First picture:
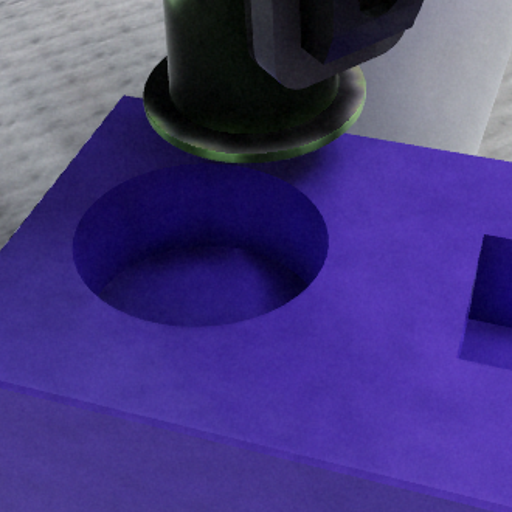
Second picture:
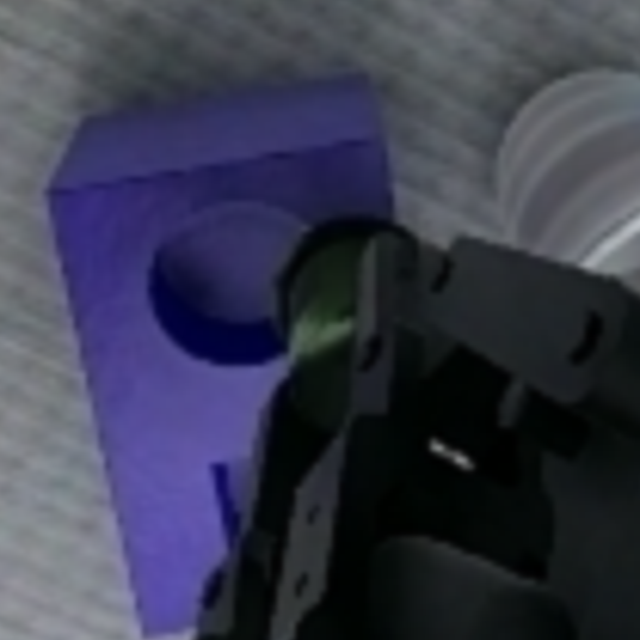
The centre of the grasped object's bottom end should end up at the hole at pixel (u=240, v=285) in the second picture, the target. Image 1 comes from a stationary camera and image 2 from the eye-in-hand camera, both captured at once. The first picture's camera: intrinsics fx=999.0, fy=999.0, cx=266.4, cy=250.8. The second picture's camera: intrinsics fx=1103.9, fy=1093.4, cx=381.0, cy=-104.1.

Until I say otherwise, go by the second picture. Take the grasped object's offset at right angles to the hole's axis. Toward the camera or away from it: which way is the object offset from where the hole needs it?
Toward
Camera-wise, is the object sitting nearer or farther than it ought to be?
nearer
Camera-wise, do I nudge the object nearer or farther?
farther
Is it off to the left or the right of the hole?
right
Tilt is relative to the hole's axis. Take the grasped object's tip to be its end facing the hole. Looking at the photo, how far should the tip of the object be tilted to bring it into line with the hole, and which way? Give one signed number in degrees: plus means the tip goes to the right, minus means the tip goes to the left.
-4°
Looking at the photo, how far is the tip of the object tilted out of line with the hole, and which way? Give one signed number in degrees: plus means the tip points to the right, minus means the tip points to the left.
4°
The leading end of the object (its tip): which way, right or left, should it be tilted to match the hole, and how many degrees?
Left, 4°
